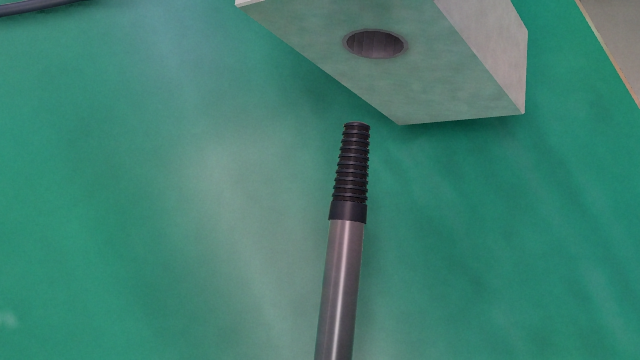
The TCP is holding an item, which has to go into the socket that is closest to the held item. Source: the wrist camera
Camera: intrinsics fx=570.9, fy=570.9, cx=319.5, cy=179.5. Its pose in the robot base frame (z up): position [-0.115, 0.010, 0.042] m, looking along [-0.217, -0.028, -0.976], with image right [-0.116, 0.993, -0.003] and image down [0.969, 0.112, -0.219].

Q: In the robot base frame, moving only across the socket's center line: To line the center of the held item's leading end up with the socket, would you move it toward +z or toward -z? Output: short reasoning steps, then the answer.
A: Move to the right ≈ 2.9 mm, along [0.00, 1.00, 0.04]
Move away from the viewer ≈ -12.5 mm, along [0.00, 0.04, -1.00]
z: 2.9 × 0.04 + -12.5 × -1.0 = 12.6 mm
=> +z
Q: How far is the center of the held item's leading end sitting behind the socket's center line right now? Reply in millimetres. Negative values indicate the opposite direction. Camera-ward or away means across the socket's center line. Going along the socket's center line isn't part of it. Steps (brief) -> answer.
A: Leading end at (357, 123), socket at (375, 44)
Gap along the axis ≈ 21.0 mm
Pushed straight in, it lands at (363, 61)
Its miss has a component of 17.7 px away from the viewer
Scale that way ≈ 1.42 px/mm
Offset = 17.7 / 1.42 = 12.5 mm
=> +12.5
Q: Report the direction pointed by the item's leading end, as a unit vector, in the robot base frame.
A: [-1.00, -0.01, 0.08]
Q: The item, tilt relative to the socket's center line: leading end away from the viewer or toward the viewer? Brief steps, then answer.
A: If it were straight, the item would be seen about 71° from end-on
It's seen about 76° from end-on
Its rear end leans 76 - 71 = 5° away from the viewer, so its leading end points toward the viewer
=> Toward
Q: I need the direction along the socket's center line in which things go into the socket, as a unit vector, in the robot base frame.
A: [-1.00, 0.00, 0.00]
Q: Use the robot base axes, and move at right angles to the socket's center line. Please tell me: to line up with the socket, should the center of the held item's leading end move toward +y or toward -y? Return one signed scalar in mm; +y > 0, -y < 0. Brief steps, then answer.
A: Move to the right ≈ 2.9 mm, along [0.00, 1.00, 0.04]
Move away from the viewer ≈ -12.5 mm, along [0.00, 0.04, -1.00]
y: 2.9 × 1.0 + -12.5 × 0.04 = 2.4 mm
=> +2.4
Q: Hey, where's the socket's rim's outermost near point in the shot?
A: (376, 30)
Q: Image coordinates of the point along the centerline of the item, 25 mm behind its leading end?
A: (349, 202)
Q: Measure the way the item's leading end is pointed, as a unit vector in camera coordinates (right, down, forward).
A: [0.11, -0.98, 0.14]
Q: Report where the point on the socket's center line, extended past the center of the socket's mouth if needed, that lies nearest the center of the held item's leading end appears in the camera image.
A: (368, 110)
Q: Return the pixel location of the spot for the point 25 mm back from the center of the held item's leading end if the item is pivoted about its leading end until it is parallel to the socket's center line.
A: (348, 201)
